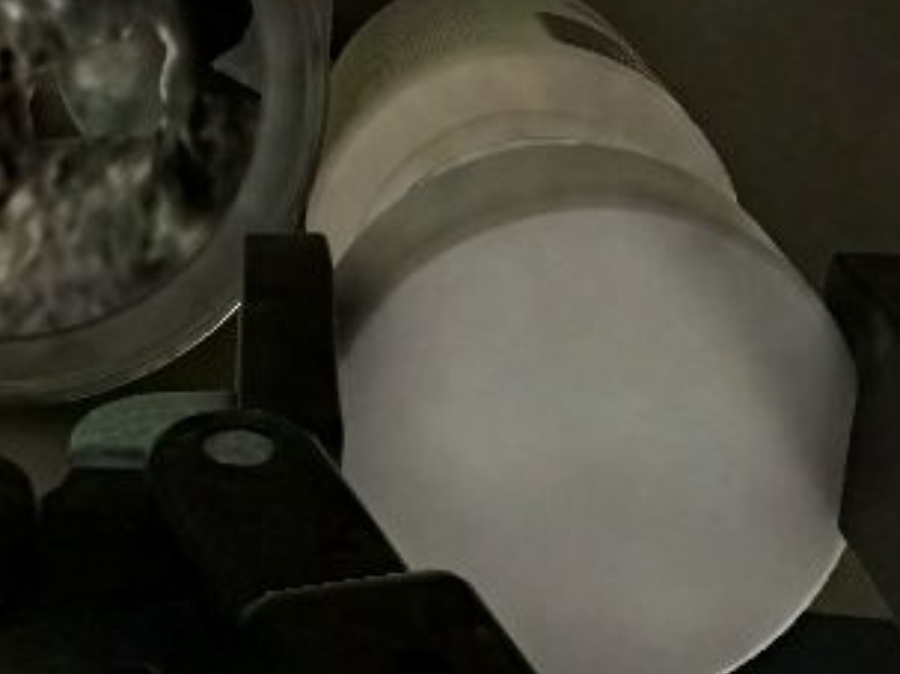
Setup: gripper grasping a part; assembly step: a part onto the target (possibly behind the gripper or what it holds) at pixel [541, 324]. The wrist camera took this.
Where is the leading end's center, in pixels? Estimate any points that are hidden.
(554,391)

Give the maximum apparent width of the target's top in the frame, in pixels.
393

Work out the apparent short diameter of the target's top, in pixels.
365

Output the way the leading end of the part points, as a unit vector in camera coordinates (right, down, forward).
[0.01, -0.22, 0.97]

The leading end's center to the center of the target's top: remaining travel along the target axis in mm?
29.4 mm

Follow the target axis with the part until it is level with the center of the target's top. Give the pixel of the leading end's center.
(525,295)

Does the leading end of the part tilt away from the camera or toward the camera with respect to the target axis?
toward

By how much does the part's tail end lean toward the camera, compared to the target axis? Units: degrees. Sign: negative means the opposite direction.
-4.6

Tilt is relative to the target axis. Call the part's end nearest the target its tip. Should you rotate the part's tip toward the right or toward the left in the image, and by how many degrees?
Toward the right, 2.1°

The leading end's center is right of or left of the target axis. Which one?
left

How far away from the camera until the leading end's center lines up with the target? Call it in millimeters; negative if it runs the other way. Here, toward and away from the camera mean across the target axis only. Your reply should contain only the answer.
3.6
